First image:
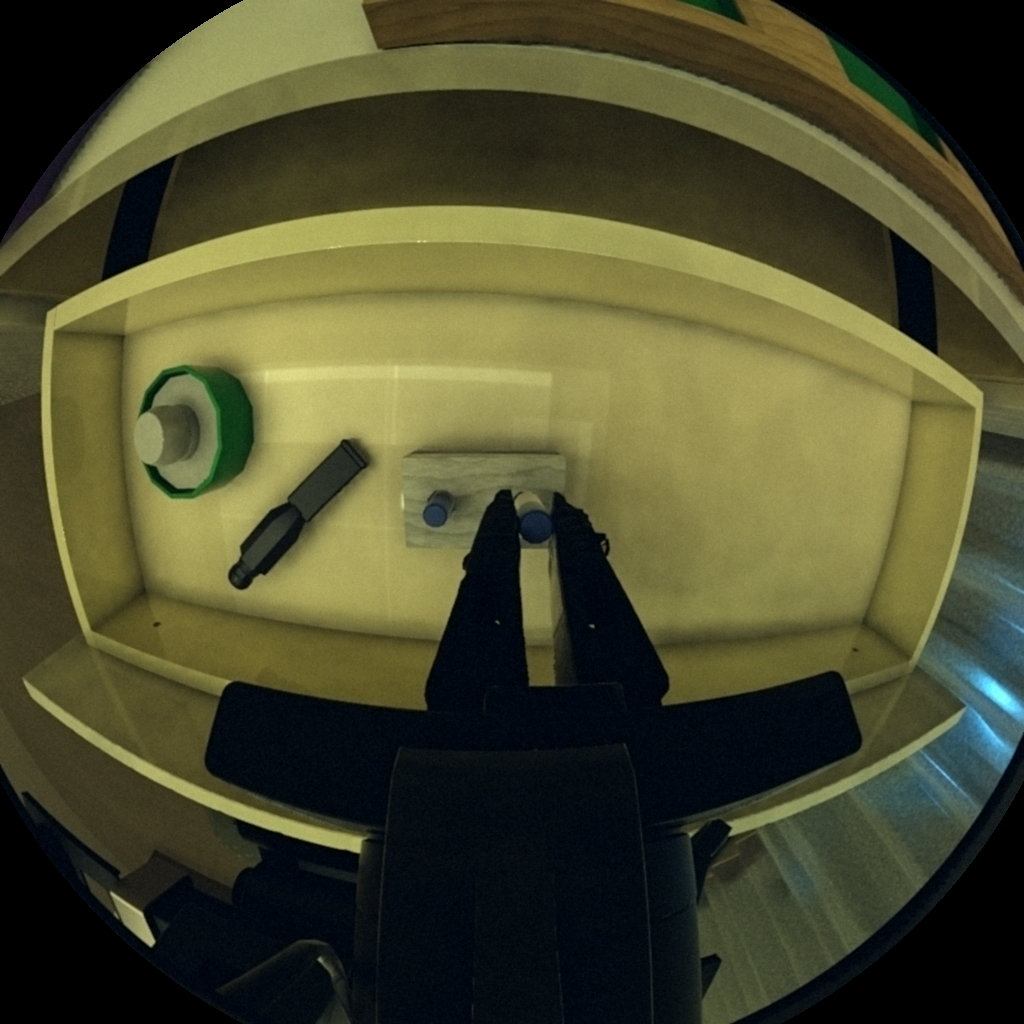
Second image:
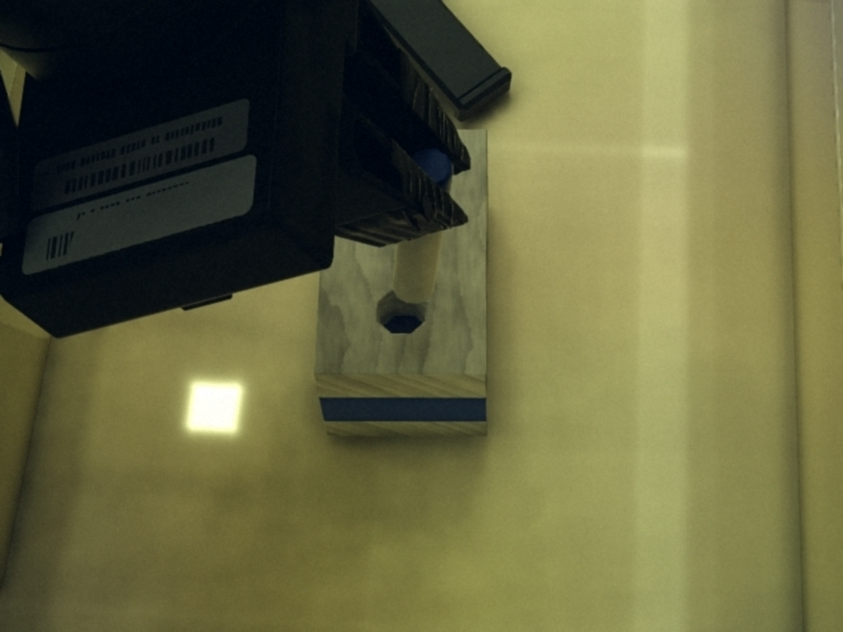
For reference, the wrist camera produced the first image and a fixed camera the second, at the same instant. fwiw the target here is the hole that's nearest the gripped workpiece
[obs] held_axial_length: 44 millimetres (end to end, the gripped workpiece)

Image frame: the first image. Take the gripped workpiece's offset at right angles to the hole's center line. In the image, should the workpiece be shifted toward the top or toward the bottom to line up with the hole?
Toward the bottom
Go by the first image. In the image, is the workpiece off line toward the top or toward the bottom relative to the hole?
Toward the top
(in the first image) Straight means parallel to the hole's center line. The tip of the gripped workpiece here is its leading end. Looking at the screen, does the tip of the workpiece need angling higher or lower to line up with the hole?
Higher
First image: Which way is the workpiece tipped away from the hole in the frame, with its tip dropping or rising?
dropping
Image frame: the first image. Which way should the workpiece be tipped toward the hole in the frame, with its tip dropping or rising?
rising
